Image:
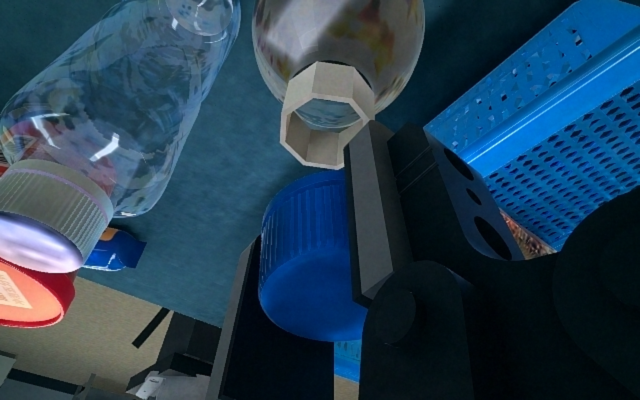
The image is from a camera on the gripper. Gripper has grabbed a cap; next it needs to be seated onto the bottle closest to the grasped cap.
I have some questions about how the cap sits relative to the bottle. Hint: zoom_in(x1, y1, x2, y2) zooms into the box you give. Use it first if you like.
zoom_in(200, 10, 580, 390)
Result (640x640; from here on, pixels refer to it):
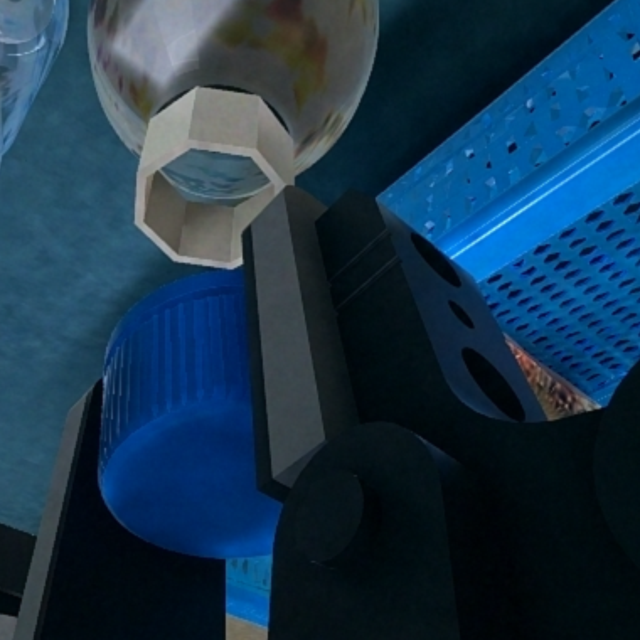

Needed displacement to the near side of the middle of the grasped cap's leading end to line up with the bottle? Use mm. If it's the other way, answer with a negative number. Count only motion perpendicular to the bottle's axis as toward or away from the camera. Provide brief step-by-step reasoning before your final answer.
Leading end at (231, 366), bottle at (212, 209)
Gap along the axis ≈ 30.3 mm
Pushed straight on, it lands at (241, 211)
Its miss has a component of 1.2 px to the near side
Scale that way ≈ 5.2 px/mm
Offset = 1.2 / 5.2 = 0.2 mm
=> -0.2

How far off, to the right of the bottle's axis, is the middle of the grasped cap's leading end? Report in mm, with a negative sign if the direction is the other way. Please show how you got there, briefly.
Leading end at (231, 366), bottle at (212, 209)
Gap along the axis ≈ 30.3 mm
Pushed straight on, it lands at (241, 211)
Its miss has a component of 29.5 px right
Scale that way ≈ 6.55 px/mm
Offset = 29.5 / 6.55 = 4.5 mm
=> 4.5

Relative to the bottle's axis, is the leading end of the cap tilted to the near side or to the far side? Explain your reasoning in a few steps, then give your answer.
Leading end at (231, 366)
10 mm back along its center line: (237, 431)
If it were straight, that would be at (226, 435)
The difference has a component of 4.7 px to the near side
At about 4.93 px/mm, that's 4.7 / 4.93 = 1.0 mm
Its rear end leans asin(1.0 / 10) = 6° that way, so its leading end points to the far side
=> Far side

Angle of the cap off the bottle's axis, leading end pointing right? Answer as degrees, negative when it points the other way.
-6

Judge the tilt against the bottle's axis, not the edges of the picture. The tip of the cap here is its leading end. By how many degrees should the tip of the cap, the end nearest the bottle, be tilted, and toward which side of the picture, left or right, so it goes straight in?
6° to the right
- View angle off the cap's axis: 47°
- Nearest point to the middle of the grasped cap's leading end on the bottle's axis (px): (194, 364)
